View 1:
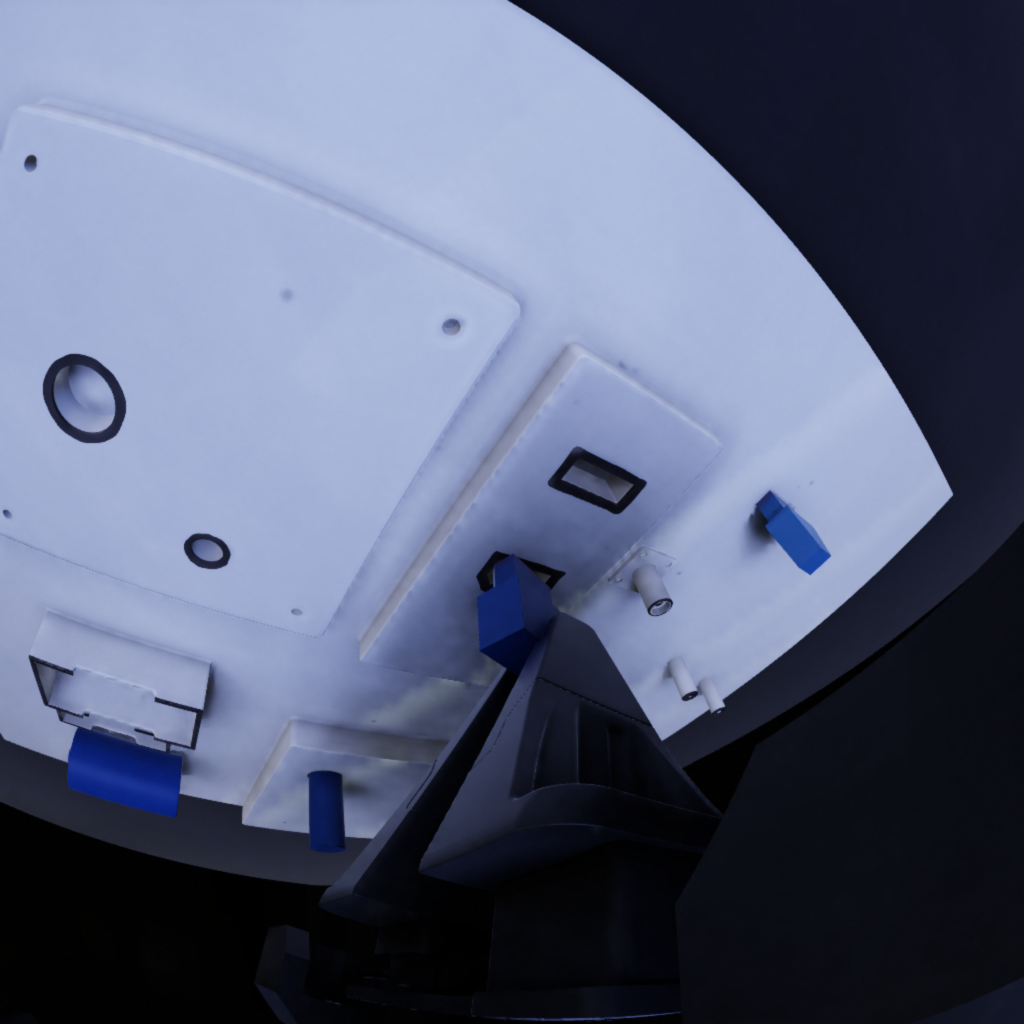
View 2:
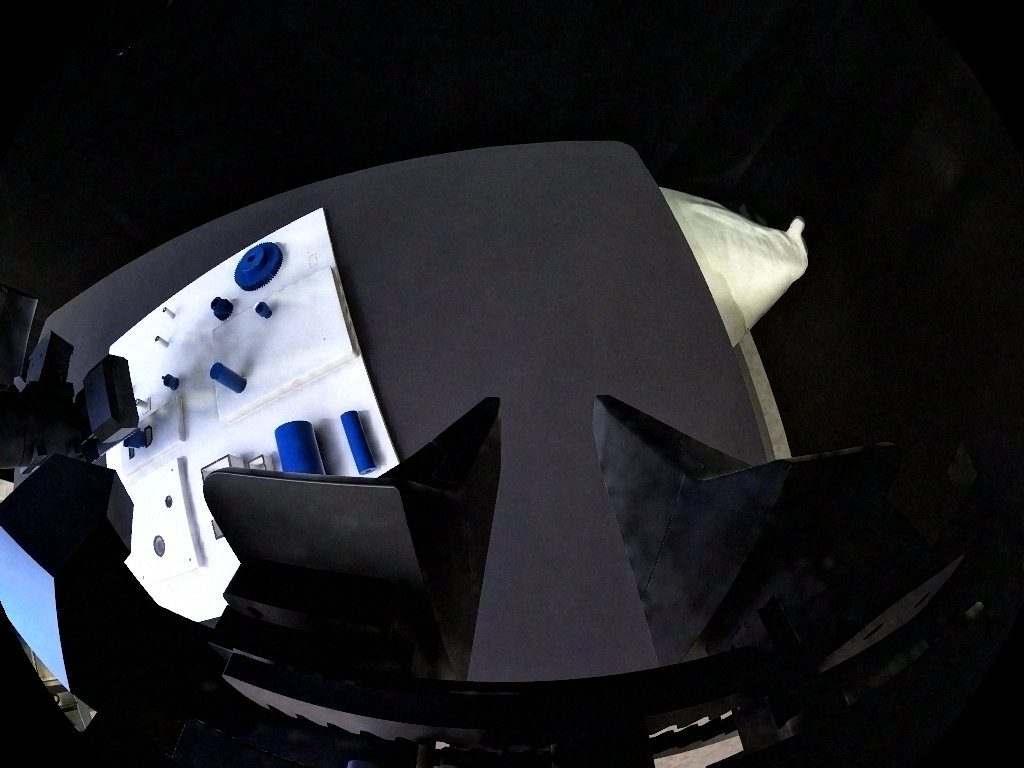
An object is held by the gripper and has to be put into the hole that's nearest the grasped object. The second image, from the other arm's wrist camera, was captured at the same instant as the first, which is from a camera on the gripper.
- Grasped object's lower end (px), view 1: (519, 578)
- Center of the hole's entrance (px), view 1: (517, 579)
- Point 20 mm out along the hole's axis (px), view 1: (533, 638)
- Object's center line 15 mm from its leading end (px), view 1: (525, 622)
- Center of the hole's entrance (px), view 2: (148, 435)
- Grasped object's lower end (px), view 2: (143, 439)
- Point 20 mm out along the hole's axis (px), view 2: (135, 431)
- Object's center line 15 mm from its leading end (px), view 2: (133, 437)
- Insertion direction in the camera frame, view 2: [0.01, 0.34, 0.94]
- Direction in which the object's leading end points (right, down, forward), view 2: [-0.06, 0.24, 0.97]
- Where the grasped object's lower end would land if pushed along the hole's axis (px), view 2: (146, 440)
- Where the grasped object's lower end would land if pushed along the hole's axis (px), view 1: (516, 565)
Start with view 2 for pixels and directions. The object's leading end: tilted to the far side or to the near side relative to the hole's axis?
Far side
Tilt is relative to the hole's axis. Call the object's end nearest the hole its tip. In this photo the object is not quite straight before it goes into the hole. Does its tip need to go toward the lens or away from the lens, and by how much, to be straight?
Toward the lens, 4°
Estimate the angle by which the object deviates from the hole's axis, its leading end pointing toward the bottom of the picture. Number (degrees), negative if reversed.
-6
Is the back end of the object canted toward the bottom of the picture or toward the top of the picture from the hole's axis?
Down
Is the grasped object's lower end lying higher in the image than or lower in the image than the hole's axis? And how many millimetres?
6 mm lower
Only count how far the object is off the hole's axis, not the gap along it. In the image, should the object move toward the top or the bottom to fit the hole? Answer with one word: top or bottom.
top
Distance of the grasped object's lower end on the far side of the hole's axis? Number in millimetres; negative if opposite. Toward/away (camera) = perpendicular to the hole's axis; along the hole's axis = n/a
+2
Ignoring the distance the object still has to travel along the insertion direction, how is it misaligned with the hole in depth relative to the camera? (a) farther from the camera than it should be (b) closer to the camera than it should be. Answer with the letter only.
a
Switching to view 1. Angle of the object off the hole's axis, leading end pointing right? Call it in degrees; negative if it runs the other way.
+6
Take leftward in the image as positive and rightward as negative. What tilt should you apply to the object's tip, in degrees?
6°
